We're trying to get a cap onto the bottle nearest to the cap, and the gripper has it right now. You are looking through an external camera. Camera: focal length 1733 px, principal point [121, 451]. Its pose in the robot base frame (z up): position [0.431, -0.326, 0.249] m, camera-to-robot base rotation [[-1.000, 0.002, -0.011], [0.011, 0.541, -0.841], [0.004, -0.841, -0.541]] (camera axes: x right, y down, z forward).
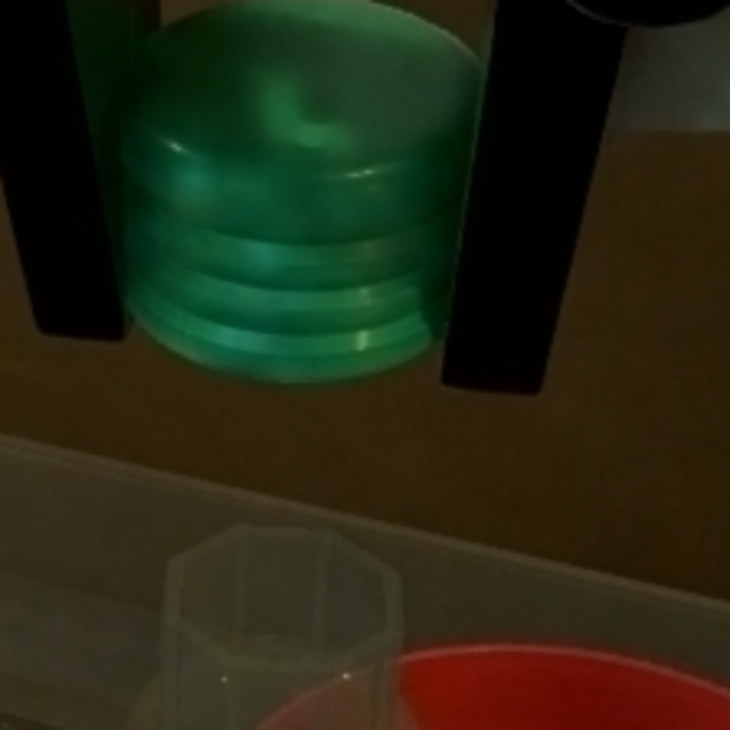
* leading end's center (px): [293, 279]
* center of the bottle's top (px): [282, 595]
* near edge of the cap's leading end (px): [285, 390]
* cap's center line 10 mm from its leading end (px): [299, 161]
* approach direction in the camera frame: [0.00, 0.84, 0.54]
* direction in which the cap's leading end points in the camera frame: [0.02, 0.75, 0.66]
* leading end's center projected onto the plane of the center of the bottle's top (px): [273, 578]
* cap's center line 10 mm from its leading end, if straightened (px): [301, 151]
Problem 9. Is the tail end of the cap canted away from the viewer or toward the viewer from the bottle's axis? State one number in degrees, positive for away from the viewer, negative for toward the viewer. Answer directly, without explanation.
-8
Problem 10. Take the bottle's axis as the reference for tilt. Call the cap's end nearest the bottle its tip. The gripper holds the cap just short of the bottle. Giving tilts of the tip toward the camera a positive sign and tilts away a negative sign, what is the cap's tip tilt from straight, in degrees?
-8°
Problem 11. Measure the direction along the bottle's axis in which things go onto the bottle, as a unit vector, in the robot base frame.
[0.00, 0.00, -1.00]
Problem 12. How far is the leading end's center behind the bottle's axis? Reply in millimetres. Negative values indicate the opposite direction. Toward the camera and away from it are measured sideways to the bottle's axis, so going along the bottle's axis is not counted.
2
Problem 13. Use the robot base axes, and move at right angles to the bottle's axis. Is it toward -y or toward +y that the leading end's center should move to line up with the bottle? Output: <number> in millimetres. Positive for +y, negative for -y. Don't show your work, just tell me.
2
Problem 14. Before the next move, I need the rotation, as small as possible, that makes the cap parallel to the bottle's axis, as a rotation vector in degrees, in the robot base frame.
[8, -2, 0]
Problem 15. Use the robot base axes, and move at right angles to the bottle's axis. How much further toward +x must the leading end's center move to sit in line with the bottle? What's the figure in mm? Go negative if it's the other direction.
-1
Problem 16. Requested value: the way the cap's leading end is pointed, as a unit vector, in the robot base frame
[-0.03, -0.14, -0.99]
